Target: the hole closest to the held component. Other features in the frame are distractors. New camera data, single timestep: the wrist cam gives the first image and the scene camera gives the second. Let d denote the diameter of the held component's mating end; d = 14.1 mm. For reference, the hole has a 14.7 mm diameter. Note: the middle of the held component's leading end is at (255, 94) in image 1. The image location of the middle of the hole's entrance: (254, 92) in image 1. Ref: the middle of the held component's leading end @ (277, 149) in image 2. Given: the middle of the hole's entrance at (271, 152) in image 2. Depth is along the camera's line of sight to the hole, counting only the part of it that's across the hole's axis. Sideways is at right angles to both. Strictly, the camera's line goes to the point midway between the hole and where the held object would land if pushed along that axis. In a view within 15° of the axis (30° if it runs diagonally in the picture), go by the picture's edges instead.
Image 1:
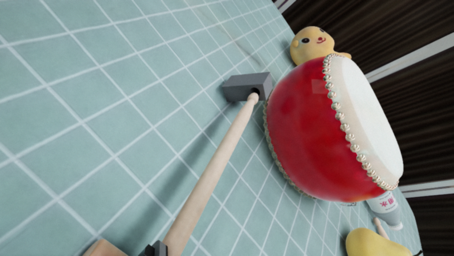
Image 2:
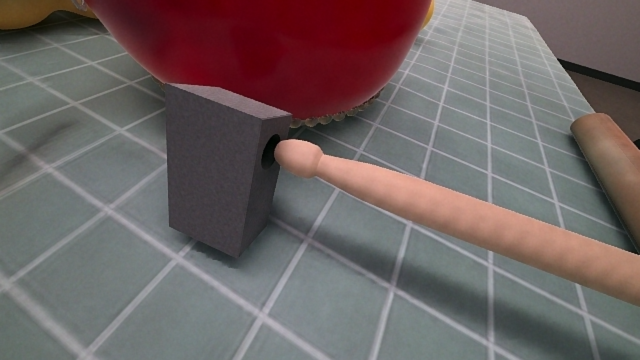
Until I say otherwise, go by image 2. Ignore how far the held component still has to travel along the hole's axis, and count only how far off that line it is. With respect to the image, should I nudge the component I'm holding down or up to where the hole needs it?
down

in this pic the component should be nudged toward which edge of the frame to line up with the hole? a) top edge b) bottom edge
b

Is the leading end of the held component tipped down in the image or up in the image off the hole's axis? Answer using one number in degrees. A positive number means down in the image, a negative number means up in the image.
1
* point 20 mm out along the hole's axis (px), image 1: (249, 100)
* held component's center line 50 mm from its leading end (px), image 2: (398, 193)
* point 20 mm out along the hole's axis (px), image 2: (318, 170)
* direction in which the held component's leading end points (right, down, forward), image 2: [-0.93, -0.35, 0.12]
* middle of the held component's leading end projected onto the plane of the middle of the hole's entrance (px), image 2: (275, 149)
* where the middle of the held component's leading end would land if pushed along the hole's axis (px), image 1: (255, 94)

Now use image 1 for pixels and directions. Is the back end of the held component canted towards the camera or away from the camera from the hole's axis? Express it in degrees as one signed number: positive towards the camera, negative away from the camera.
1

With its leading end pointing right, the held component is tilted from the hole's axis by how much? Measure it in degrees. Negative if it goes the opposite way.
-1
